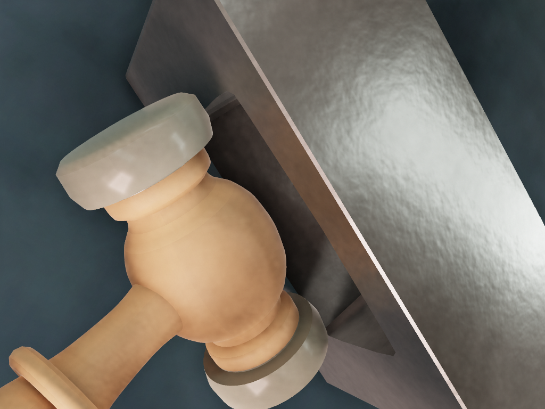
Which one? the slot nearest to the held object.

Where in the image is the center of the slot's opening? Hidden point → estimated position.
[286, 232]

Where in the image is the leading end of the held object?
[252, 212]

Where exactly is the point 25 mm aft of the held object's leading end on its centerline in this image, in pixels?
[187, 276]

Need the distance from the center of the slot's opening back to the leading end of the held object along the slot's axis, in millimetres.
3.0 mm

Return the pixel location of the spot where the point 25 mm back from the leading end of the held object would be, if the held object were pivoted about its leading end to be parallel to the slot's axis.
[173, 270]

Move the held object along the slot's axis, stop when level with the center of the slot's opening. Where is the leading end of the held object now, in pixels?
[261, 206]

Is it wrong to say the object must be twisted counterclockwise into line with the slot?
No

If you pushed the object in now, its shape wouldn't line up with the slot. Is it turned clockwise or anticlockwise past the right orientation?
It's turned clockwise past it.

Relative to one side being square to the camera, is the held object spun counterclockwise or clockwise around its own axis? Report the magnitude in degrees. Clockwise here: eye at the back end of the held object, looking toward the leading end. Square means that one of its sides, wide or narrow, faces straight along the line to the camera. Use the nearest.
Clockwise, 27 deg

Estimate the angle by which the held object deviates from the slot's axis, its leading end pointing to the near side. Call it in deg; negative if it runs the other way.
-12

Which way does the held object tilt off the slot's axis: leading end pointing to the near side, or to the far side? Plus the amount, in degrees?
Far side, 12 deg

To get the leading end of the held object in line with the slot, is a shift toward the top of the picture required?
No

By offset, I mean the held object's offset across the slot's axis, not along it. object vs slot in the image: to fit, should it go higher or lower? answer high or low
low

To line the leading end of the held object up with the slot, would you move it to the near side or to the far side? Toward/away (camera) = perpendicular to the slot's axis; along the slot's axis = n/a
Near side
